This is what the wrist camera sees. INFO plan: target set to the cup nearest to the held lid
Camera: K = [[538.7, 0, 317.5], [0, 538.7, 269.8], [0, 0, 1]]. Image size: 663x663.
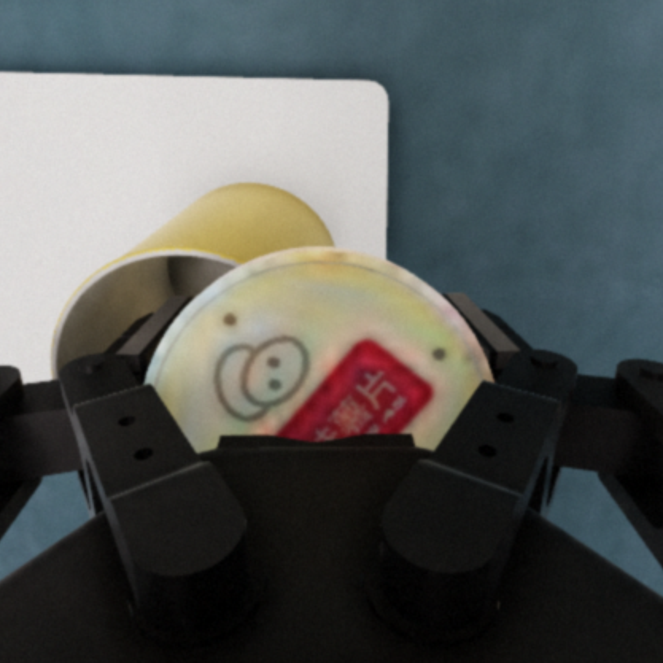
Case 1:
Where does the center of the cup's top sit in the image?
[190, 384]
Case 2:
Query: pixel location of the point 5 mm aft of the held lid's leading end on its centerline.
[319, 422]
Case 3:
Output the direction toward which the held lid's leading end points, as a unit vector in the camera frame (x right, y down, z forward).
[-0.01, -0.13, 0.99]
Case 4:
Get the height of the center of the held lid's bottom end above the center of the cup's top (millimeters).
10.7 mm
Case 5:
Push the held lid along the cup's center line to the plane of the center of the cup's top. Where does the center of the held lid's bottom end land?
[321, 386]
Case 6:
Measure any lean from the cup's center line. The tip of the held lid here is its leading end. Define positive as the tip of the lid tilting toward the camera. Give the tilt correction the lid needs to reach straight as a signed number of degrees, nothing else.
13
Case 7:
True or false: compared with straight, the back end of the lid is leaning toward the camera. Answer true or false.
true
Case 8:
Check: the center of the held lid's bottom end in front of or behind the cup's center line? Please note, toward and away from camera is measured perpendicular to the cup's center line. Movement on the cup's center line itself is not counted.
in front
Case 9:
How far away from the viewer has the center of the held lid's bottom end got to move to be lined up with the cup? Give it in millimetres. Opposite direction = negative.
10.0
